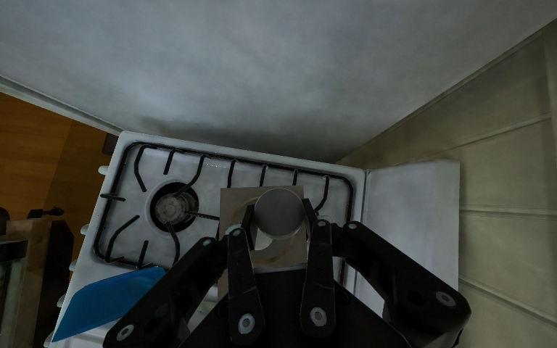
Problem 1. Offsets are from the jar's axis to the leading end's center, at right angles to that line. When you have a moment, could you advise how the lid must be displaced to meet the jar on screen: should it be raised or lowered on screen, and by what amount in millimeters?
Lowered, 22.4 mm
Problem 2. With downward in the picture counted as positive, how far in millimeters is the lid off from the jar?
-22.4 mm
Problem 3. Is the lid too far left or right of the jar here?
right
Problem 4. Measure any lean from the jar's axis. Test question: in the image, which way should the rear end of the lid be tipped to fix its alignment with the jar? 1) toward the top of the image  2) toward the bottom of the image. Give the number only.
2
